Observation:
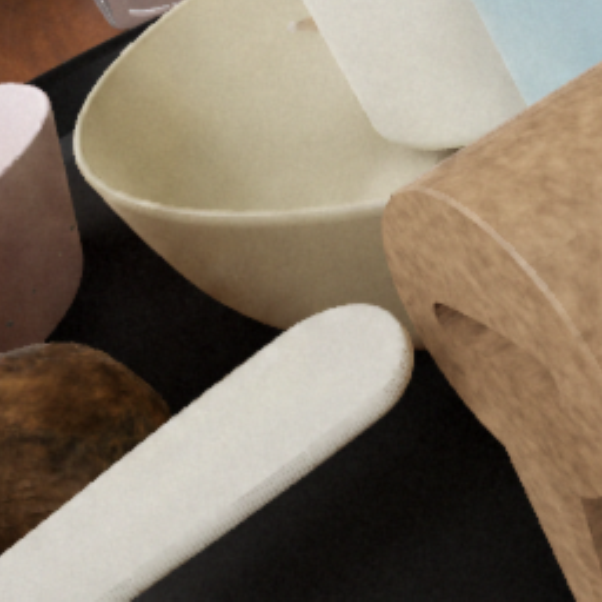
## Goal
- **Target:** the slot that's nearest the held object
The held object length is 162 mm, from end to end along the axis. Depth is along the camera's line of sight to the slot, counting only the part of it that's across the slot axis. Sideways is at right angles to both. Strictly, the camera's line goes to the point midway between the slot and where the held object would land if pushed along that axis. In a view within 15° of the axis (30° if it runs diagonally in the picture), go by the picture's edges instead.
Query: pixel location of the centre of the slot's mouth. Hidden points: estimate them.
x=490, y=344
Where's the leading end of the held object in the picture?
x=393, y=316
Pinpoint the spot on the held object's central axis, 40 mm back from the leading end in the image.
x=124, y=535
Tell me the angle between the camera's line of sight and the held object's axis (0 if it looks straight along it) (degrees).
75 degrees
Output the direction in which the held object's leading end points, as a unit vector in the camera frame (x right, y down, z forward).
[0.78, -0.58, 0.24]
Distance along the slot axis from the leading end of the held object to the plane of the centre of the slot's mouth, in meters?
0.007 m
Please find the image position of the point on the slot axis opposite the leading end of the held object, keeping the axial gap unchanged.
x=447, y=375
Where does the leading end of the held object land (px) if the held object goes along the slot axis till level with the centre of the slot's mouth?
x=436, y=288
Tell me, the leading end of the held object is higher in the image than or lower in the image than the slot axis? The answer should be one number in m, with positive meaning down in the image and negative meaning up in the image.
-0.009
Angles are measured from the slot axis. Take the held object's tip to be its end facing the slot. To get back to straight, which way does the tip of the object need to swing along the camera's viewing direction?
Away from the camera
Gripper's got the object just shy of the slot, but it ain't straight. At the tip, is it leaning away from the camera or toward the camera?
Toward
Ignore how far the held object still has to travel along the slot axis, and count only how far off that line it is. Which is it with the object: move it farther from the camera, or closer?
Move it closer to the camera, 4 mm.
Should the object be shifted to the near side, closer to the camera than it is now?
Yes
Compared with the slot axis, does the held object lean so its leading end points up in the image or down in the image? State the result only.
Up
